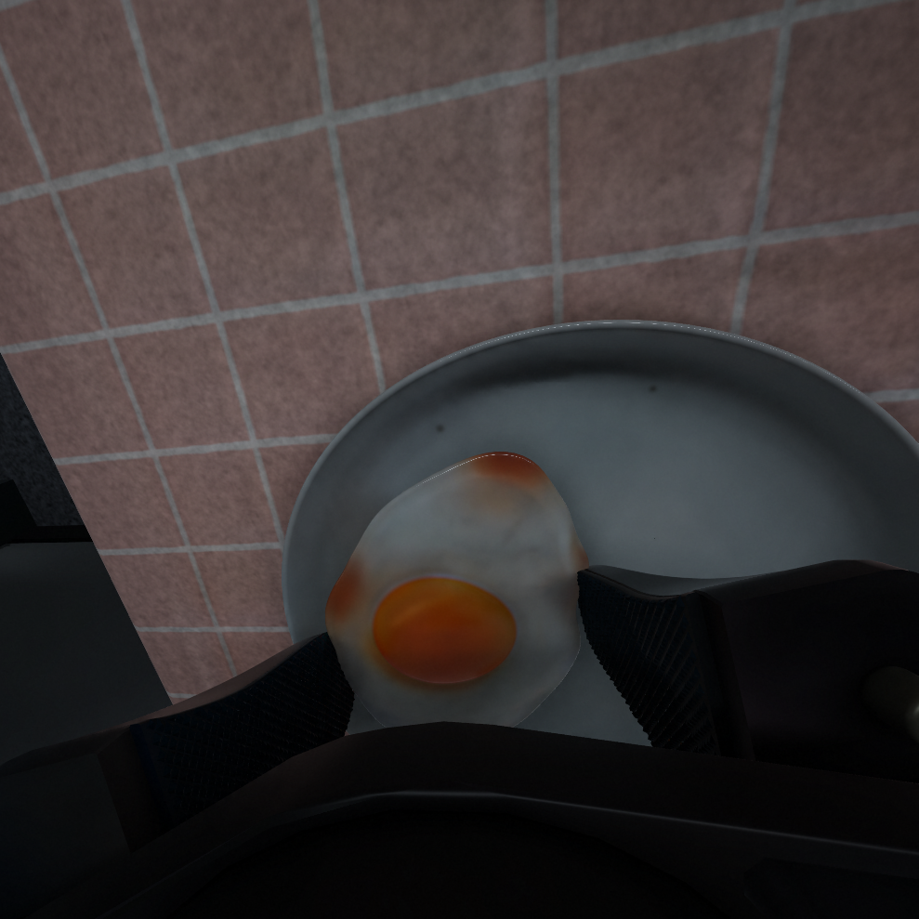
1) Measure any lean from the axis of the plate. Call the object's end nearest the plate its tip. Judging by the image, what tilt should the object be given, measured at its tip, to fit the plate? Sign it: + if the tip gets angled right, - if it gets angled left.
13°

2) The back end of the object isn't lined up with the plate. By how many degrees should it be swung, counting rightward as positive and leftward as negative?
-13°

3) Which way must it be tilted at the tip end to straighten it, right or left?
right

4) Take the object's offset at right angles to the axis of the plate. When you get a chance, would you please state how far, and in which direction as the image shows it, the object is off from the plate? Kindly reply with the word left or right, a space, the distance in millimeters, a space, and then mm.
left 31.9 mm

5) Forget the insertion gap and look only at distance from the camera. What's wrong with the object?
Too close to the camera.

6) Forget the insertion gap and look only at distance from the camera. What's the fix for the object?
Move it away from the camera.

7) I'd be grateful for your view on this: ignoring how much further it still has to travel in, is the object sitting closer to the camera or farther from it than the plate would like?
closer
